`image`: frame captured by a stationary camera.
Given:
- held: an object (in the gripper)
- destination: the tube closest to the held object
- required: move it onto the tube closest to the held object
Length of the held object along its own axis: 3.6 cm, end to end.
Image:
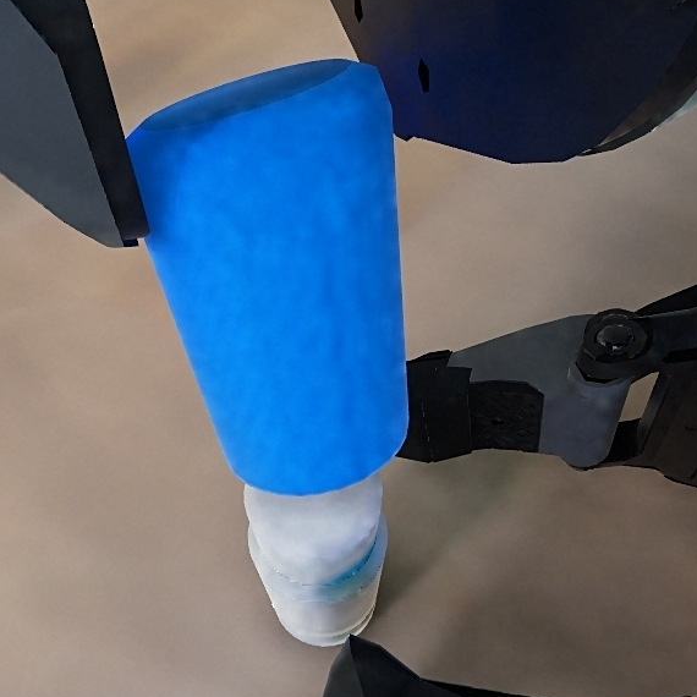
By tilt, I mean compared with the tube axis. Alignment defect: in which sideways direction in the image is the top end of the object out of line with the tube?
Left
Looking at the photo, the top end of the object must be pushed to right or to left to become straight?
right
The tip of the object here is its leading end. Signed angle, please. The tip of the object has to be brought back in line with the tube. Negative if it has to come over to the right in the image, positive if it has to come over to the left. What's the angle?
5°
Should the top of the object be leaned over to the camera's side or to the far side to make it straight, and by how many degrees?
To the camera's side, 18 degrees.
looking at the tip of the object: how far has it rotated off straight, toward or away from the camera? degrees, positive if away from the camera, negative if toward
-18°
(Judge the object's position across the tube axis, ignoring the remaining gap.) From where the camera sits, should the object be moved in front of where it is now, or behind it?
in front
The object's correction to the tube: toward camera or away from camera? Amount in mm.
Toward camera, 1 mm.
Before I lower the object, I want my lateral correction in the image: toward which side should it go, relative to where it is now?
The left.
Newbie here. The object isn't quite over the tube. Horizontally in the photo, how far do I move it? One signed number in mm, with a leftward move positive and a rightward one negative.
+1 mm
